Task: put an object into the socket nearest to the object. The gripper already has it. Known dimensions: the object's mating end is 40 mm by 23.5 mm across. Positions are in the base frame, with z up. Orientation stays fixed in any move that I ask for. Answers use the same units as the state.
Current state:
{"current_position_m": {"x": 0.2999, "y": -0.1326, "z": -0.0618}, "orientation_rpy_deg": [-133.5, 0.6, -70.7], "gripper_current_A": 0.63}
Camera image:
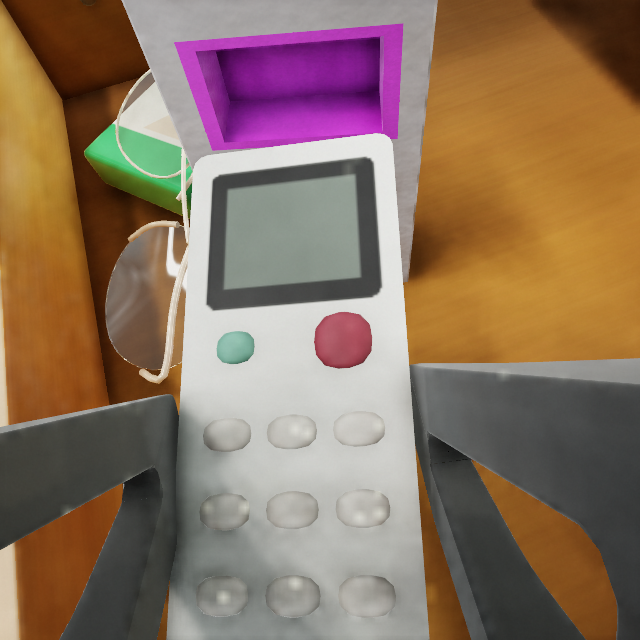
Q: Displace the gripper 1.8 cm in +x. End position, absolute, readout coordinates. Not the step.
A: {"x": 0.3179, "y": -0.1326, "z": -0.0618}
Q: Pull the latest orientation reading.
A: [-133.5, 0.6, -70.7]
